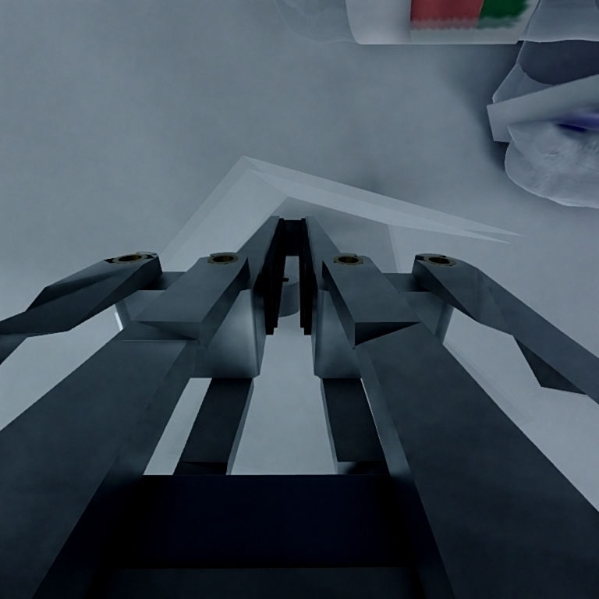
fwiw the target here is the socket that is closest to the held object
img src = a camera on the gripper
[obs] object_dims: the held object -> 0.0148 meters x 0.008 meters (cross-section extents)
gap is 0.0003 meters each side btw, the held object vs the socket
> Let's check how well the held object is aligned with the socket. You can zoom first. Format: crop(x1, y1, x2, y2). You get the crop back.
crop(240, 190, 350, 300)
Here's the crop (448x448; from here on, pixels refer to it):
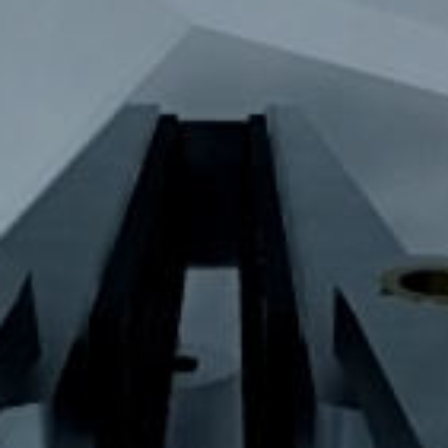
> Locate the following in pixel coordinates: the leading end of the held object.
(214, 269)
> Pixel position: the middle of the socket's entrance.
(141, 364)
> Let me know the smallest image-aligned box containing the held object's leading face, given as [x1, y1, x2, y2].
[156, 268, 269, 270]
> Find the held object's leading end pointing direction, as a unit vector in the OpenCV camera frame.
[0.00, 0.99, 0.14]
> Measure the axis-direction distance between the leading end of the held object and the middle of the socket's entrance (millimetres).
12.6
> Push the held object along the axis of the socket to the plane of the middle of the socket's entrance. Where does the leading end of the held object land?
(215, 361)
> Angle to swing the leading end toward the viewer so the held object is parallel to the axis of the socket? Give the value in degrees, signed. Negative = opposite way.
-11
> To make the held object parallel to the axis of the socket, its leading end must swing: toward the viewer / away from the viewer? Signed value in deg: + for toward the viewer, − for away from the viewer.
-11
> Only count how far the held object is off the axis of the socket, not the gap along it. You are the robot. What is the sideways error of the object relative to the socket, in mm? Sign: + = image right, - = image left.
+10.1 mm
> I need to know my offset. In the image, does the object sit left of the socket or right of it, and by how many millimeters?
Right of it, 10.1 mm
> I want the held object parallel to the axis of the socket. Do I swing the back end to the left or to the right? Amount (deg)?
1° left
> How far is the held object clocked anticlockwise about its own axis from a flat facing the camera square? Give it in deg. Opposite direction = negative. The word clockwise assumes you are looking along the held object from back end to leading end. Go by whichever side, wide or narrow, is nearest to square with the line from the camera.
-1
